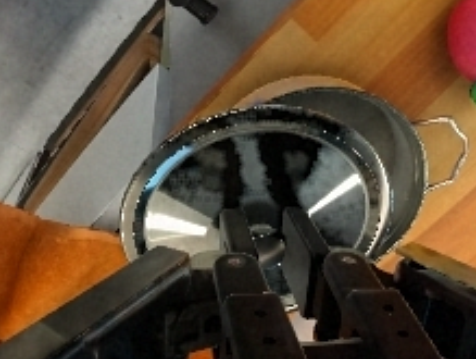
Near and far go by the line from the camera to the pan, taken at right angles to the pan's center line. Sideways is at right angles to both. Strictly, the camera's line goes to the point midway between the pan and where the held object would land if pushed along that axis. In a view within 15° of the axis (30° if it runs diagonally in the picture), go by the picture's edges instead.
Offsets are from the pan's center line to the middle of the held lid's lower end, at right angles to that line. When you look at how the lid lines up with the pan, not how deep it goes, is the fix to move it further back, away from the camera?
Yes

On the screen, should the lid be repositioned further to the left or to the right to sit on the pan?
It should be repositioned further to the right.

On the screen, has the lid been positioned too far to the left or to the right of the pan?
It has been positioned too far to the left.

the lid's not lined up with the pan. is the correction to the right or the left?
to the right

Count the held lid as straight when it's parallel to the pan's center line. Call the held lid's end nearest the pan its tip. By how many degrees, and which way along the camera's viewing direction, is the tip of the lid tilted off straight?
3° toward the camera

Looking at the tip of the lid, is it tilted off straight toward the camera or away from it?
Toward
